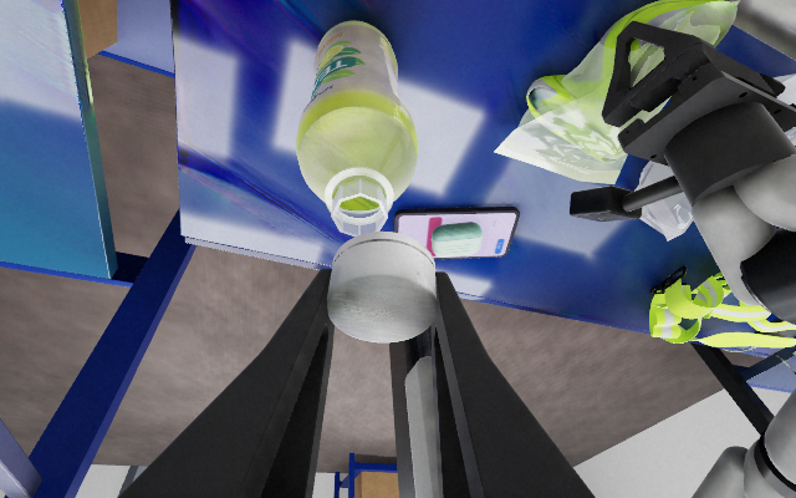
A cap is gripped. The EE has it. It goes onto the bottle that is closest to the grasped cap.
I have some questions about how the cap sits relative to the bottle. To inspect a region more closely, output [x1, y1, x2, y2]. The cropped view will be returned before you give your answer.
[210, 20, 520, 330]
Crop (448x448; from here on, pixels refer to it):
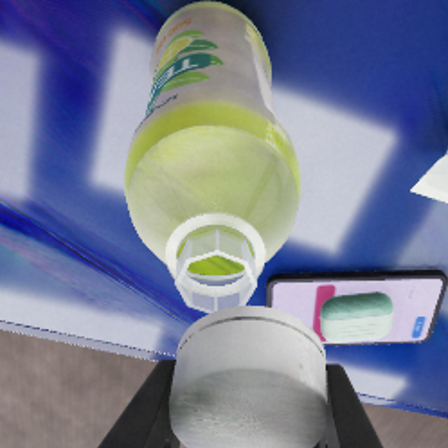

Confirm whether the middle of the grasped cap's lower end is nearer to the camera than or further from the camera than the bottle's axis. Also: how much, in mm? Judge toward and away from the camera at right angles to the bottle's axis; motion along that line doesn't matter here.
18.8 mm nearer

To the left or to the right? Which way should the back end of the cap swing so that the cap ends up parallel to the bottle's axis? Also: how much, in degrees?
5 degrees right

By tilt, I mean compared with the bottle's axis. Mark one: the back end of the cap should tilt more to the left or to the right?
right

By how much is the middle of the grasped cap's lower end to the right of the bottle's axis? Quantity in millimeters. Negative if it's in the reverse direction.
8.1

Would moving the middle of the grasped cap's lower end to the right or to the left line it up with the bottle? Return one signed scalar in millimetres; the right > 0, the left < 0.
-8.1

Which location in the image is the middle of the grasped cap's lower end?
[251, 362]

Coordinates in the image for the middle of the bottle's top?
[216, 284]

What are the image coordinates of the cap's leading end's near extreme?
[251, 305]

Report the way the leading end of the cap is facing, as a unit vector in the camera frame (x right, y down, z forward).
[0.00, -0.68, 0.73]

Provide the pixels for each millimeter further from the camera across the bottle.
2.6

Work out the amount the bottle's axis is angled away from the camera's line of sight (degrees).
38

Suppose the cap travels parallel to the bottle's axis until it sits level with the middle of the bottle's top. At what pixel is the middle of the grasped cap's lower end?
[242, 230]
